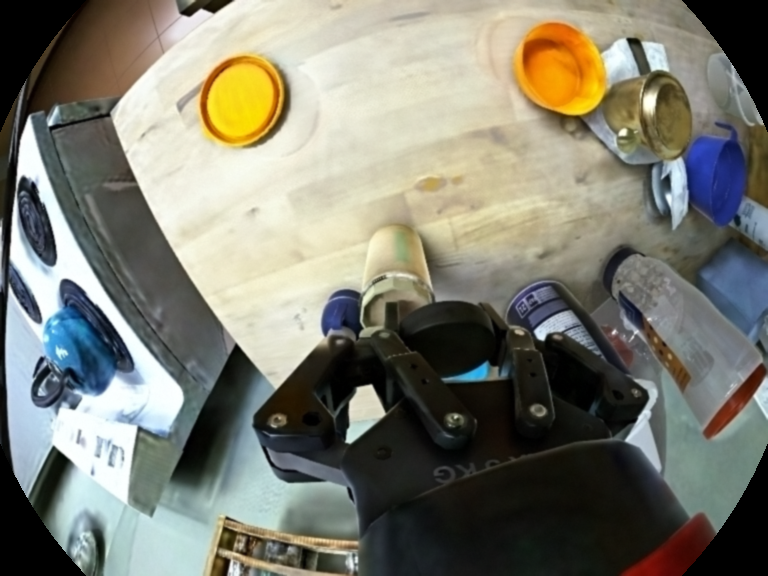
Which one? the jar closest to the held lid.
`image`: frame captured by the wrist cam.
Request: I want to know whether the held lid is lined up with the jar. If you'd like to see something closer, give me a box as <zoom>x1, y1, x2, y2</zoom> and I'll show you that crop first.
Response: <zoom>270, 180, 550, 460</zoom>
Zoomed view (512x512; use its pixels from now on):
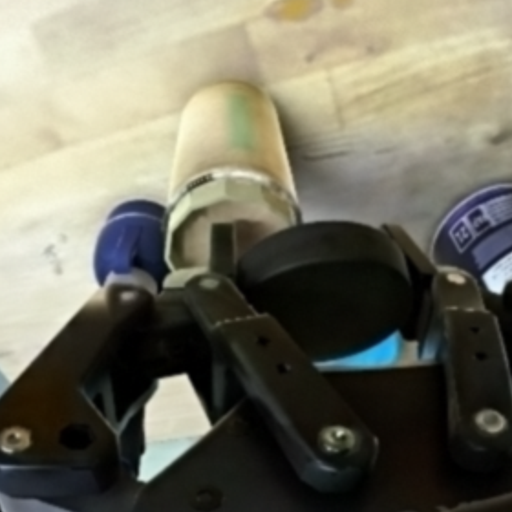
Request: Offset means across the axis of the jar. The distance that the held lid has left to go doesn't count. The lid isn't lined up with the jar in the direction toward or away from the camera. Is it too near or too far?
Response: Too near
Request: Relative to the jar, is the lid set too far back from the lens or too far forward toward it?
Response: Too far forward toward the lens, 4 mm.
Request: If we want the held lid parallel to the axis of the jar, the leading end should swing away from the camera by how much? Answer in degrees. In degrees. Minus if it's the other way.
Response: 10
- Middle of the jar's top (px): x=232, y=253
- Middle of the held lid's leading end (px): x=318, y=280
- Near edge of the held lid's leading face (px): x=317, y=218
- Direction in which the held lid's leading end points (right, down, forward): [0.02, -0.68, 0.73]
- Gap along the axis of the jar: 21 mm
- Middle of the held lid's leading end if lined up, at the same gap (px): x=232, y=298
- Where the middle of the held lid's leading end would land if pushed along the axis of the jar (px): x=309, y=236
